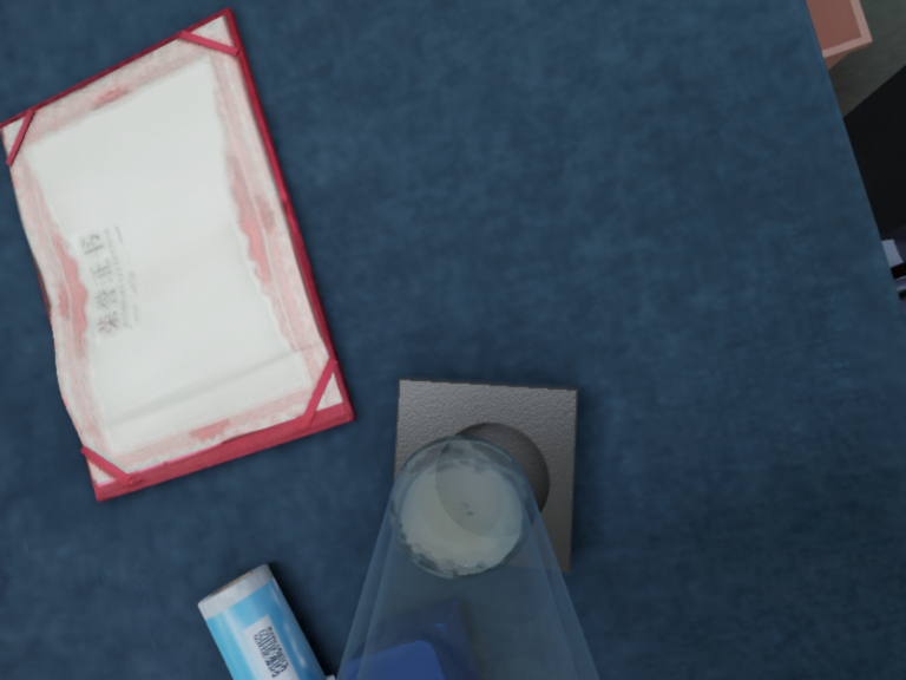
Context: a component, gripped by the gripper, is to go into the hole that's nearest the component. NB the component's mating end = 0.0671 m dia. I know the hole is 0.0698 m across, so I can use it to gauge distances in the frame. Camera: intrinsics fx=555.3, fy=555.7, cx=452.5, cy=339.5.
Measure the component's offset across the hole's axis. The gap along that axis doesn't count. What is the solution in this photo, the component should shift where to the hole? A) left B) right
B

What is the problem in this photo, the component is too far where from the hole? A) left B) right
A

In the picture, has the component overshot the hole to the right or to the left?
It has overshot to the left.

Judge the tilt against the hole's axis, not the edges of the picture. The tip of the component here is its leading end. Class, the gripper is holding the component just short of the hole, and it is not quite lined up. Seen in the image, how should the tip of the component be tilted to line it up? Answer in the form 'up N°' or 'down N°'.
down 7.8°

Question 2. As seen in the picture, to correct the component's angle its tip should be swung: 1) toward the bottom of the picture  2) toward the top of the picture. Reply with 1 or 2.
1

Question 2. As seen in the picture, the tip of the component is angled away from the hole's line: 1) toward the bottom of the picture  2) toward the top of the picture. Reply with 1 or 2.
2

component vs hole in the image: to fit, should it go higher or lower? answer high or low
low

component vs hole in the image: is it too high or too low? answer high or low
high

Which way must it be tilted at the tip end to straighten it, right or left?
right

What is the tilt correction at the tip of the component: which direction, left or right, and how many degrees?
Right, 11.6°
